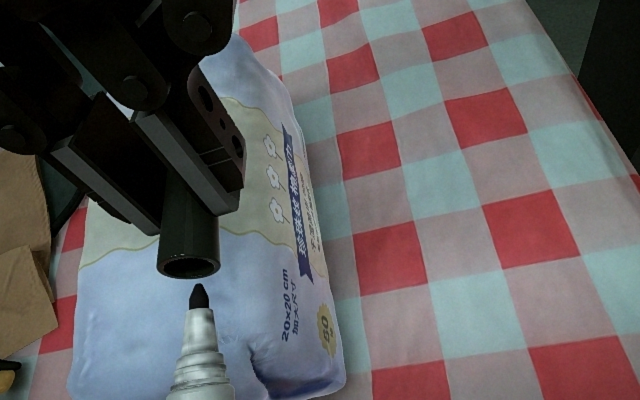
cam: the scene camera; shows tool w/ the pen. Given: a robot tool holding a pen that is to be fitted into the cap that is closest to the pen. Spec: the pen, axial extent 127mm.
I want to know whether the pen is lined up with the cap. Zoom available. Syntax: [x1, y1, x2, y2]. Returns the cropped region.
[120, 230, 280, 390]
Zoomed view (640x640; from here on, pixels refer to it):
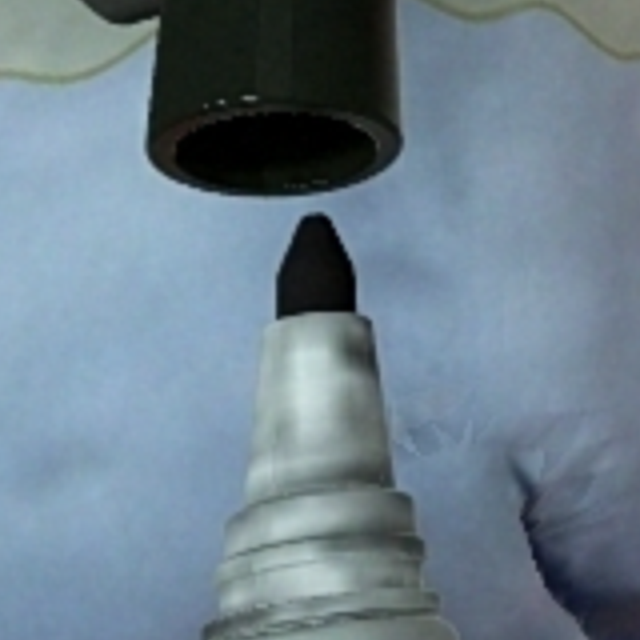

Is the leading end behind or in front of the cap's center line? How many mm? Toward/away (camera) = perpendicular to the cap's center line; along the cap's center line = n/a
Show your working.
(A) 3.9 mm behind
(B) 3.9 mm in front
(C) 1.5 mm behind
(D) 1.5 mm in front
Leading end at [314, 216], cap at [277, 153]
Gap along the axis ≈ 3.0 mm
Pushed straight in, it lands at [315, 174]
Its miss has a component of 22.5 px away from the viewer
Scale that way ≈ 5.75 px/mm
Offset = 22.5 / 5.75 = 3.9 mm
Final answer: A

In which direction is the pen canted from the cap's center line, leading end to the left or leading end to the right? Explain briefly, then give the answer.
Leading end at [314, 216]
20 mm back along its center line: [321, 526]
If it were straight, that would be at [310, 526]
The difference has a component of 11.8 px to the right
At about 16.95 px/mm, that's 11.8 / 16.95 = 0.7 mm
Its back end leans asin(0.7 / 20) = 2° that way, so its leading end points to the left
Final answer: left
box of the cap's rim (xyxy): [174, 113, 375, 189]
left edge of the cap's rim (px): [174, 155]
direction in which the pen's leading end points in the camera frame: [-0.16, -0.86, 0.48]
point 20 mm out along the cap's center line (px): [268, 464]
